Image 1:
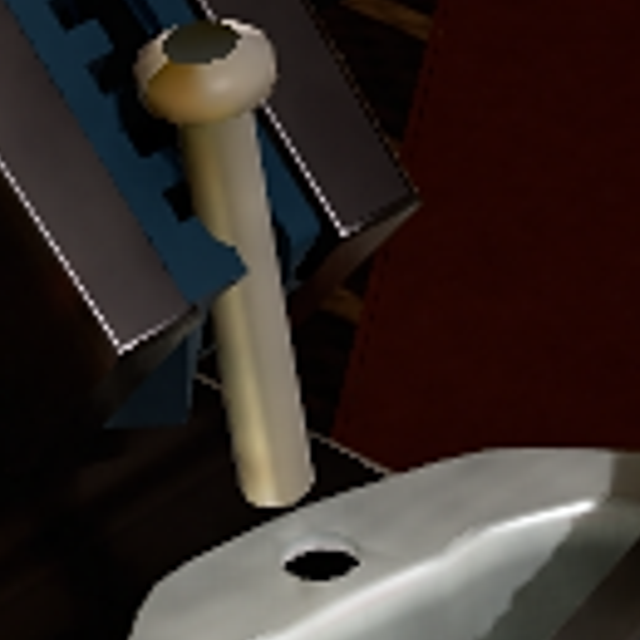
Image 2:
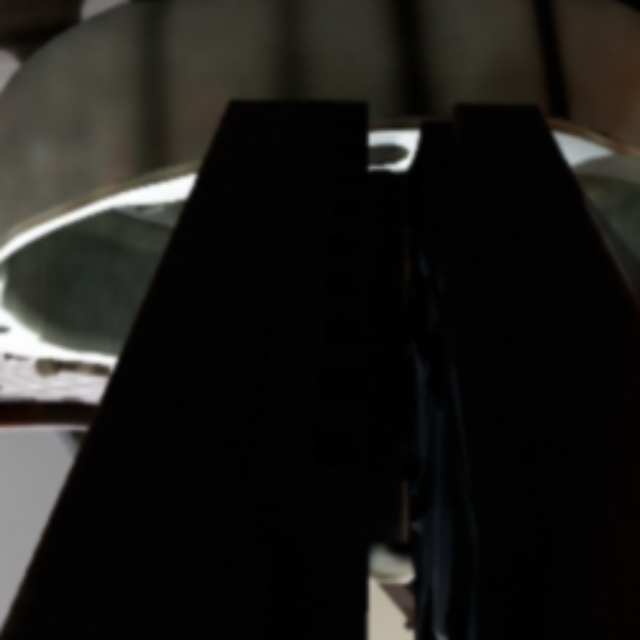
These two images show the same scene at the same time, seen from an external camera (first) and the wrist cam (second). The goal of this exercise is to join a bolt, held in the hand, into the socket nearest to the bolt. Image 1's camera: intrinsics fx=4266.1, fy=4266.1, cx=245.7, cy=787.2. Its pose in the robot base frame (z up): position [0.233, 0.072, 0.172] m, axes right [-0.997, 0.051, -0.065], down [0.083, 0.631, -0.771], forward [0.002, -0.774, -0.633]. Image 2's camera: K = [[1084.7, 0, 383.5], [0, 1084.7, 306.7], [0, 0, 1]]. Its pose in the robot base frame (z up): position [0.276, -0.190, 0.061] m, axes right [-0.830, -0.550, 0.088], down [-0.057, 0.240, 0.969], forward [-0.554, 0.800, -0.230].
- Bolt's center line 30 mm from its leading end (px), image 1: [200, 45]
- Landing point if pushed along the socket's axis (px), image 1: [281, 532]
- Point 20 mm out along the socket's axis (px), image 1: [300, 257]
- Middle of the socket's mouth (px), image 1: [320, 556]
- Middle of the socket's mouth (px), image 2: [380, 155]
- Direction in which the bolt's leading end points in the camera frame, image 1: [0.14, 0.73, 0.67]
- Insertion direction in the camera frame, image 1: [0.07, 0.77, 0.63]
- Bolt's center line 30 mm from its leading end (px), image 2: [377, 579]
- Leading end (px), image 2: [380, 175]
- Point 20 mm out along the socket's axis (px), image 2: [403, 402]
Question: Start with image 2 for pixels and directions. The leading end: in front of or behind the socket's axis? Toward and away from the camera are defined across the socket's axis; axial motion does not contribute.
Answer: In front
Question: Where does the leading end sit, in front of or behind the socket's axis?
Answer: In front
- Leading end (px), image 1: [278, 491]
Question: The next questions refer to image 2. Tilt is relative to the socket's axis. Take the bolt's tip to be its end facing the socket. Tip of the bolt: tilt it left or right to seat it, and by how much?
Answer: Left by 5°
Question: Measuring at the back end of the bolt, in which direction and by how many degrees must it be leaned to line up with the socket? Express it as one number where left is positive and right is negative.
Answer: -5°
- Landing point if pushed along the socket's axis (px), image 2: [377, 139]
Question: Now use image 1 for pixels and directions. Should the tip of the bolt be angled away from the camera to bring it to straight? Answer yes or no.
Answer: no
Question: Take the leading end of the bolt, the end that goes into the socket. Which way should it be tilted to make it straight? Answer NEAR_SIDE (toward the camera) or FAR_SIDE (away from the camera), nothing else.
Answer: NEAR_SIDE
